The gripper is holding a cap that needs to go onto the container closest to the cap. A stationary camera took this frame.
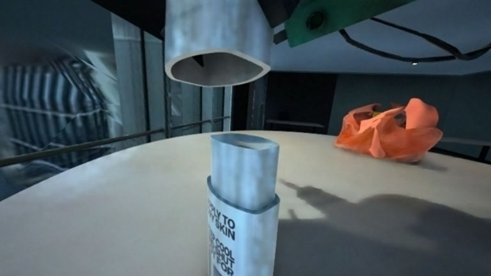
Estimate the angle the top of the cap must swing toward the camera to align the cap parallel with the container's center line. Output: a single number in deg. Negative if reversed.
7.3

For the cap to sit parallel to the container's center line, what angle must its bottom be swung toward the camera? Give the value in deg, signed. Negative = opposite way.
-7.3

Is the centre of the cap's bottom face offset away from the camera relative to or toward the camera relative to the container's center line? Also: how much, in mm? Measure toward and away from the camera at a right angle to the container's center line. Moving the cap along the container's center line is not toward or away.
Unclear from this view: probably between 18.0 mm toward and 8.0 mm toward. I'd look again from closer, or from another side.

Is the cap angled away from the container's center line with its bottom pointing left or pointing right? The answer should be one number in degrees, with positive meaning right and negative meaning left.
-1.8

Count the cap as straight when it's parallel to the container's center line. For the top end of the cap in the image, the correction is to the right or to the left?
left

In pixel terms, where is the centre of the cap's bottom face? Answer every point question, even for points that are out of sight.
(212, 75)

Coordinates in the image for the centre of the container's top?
(241, 138)

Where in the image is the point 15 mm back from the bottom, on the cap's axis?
(214, 33)

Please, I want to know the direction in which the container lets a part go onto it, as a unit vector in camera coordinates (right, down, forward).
[-0.04, 0.98, 0.21]

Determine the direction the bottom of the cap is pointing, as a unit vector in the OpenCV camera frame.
[-0.06, 0.99, 0.08]

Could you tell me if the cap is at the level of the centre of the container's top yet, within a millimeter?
No

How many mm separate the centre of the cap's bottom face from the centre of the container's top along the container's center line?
27.4 mm

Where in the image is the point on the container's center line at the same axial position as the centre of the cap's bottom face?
(243, 83)

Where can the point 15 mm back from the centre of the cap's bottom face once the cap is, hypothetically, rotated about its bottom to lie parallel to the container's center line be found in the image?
(212, 30)

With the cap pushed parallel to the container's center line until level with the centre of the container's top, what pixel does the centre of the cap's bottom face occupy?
(212, 146)
